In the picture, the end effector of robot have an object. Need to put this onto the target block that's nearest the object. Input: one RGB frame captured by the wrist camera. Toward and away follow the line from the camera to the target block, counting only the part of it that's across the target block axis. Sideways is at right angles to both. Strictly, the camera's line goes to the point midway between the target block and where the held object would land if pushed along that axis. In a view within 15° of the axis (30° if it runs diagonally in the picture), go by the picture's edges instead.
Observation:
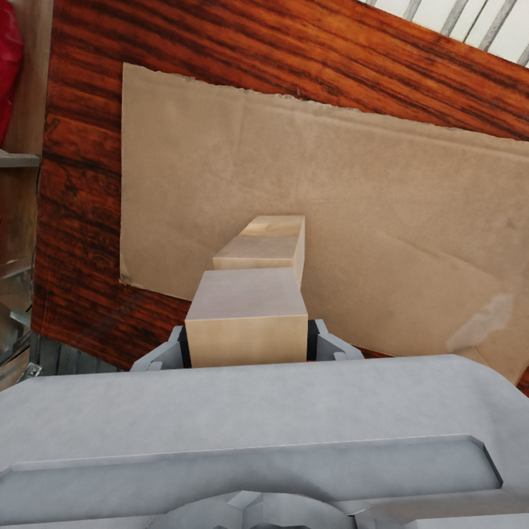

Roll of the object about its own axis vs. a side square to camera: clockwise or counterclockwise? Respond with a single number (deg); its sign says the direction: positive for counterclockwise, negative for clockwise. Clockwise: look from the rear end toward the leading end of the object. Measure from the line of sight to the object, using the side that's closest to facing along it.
4
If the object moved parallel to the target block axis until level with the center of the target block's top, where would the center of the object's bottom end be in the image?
(253, 302)
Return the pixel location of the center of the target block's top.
(254, 297)
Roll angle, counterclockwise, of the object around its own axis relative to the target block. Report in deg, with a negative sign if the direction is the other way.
-1
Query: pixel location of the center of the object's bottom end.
(250, 308)
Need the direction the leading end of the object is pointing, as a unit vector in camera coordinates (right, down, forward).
[-0.03, -0.38, 0.93]
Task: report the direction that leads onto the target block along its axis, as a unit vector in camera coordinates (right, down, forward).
[0.18, -0.34, 0.92]
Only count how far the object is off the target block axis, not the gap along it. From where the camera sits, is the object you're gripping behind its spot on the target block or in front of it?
Behind
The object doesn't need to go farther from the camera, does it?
No, it doesn't.
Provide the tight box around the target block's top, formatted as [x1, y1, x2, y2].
[211, 257, 294, 336]
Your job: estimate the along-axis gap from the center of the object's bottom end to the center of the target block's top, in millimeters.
9.2 mm
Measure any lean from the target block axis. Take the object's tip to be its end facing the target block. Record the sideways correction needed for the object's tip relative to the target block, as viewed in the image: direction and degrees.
Right, 12°
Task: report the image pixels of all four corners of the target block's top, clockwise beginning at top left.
(211, 257), (293, 258), (294, 336), (219, 331)
